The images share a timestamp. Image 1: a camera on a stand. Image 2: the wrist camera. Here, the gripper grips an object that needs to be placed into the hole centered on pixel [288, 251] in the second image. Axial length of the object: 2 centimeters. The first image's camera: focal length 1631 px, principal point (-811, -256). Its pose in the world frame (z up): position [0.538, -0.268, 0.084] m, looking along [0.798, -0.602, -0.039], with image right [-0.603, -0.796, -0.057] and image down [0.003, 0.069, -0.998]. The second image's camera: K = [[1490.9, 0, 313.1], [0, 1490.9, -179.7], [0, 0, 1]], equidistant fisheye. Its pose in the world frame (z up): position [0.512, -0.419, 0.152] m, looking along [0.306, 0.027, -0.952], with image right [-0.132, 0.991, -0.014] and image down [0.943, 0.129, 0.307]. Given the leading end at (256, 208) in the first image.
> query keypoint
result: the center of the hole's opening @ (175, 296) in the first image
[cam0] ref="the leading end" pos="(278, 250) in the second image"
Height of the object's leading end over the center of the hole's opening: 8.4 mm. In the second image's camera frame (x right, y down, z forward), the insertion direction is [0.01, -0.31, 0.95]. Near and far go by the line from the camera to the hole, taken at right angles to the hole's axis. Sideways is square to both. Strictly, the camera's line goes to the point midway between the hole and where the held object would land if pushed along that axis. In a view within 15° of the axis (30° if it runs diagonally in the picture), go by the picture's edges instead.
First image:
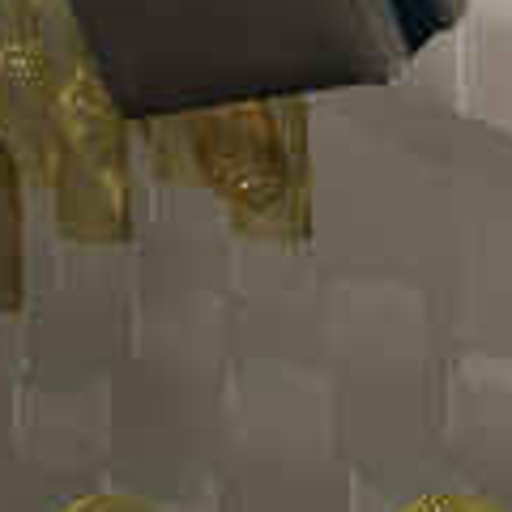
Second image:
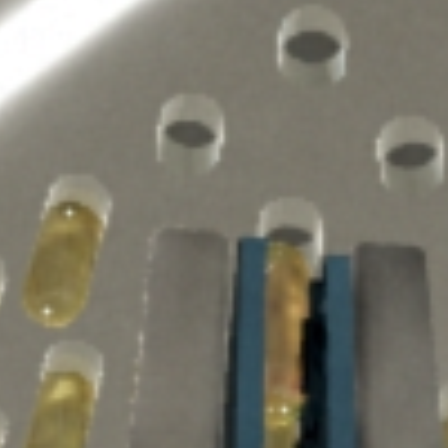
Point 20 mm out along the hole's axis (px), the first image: (167, 59)
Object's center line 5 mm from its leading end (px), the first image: (237, 146)
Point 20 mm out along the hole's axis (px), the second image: (282, 377)
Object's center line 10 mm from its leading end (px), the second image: (275, 334)
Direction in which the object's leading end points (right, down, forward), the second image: [0.02, -0.53, 0.85]
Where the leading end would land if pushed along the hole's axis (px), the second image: (281, 202)
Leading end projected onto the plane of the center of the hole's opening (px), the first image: (260, 310)

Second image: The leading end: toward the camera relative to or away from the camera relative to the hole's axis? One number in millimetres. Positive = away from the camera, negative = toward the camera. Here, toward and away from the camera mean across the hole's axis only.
-6

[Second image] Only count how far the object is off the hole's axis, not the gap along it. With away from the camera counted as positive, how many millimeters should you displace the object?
6 mm

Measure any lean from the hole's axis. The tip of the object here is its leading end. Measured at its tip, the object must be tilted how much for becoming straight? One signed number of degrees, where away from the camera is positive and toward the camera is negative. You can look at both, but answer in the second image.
+14°

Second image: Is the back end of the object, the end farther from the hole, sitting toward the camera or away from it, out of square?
Away from it

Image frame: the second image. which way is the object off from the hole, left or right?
left

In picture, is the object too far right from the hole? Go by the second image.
No

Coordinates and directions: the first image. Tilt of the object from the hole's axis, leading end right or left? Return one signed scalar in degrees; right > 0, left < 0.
14
